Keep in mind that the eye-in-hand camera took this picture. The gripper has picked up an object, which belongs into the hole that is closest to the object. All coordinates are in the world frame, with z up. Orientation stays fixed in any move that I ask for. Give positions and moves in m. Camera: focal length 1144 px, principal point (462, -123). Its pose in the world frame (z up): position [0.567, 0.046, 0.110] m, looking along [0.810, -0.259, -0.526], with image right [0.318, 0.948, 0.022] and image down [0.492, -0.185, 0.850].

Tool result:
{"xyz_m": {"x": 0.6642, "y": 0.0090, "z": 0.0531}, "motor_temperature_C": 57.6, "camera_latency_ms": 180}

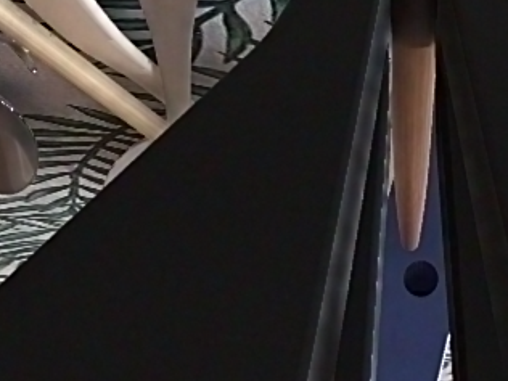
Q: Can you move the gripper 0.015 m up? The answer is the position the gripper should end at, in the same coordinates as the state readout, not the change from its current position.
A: {"x": 0.6642, "y": 0.0090, "z": 0.0681}
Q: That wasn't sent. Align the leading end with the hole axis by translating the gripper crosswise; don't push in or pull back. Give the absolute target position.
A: {"x": 0.6651, "y": 0.0112, "z": 0.0593}
